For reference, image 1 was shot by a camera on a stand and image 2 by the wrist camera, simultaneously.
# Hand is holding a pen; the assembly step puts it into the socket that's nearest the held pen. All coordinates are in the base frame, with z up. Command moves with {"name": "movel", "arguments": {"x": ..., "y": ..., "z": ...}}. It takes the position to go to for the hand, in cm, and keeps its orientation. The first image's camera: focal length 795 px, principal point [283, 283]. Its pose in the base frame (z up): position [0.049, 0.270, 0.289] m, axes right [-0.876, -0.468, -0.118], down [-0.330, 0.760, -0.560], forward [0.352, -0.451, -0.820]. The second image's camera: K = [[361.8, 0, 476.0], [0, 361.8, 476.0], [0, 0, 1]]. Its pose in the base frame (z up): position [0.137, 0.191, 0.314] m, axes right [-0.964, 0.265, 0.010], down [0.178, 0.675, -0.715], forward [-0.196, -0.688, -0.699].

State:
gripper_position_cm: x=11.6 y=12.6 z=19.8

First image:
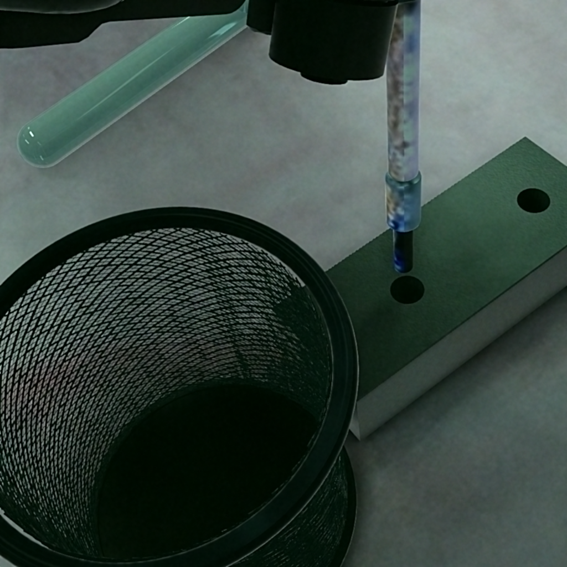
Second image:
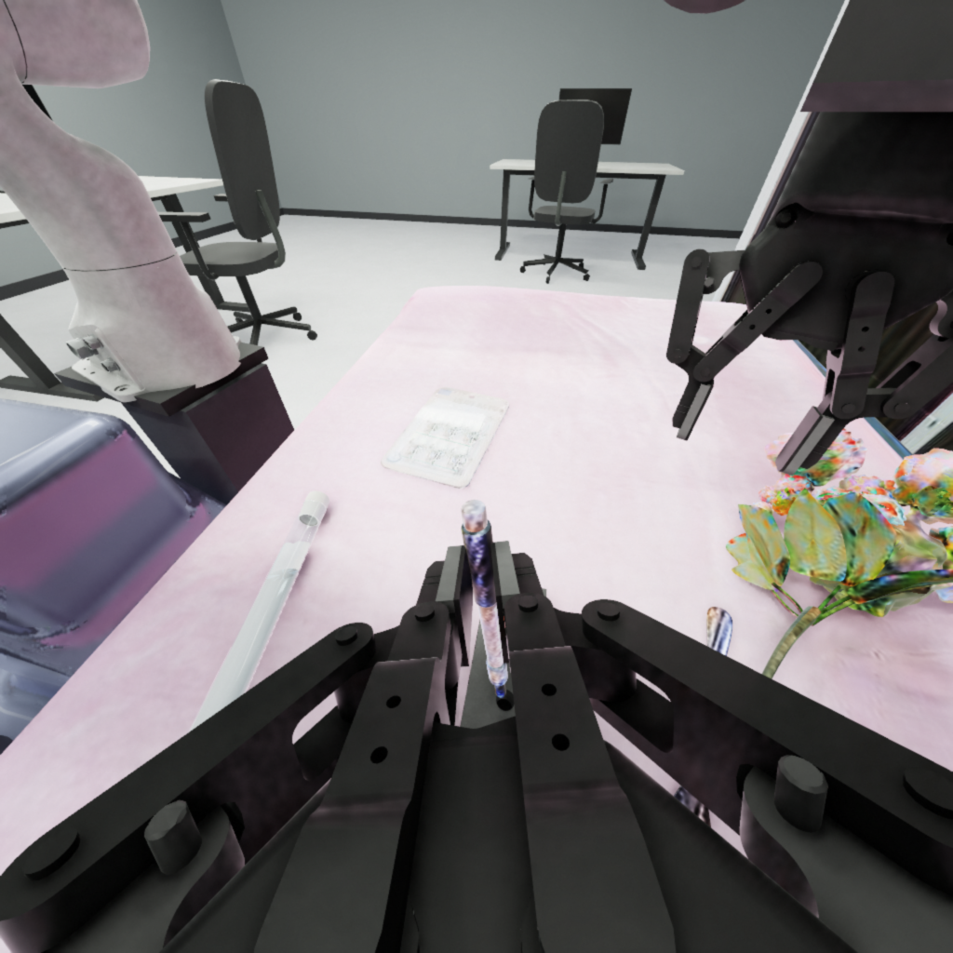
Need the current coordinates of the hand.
x=11.6 y=12.6 z=19.8

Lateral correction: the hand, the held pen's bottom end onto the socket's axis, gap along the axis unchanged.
{"name": "movel", "arguments": {"x": 11.4, "y": 12.8, "z": 19.8}}

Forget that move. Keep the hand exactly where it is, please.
{"name": "movel", "arguments": {"x": 11.6, "y": 12.6, "z": 19.8}}
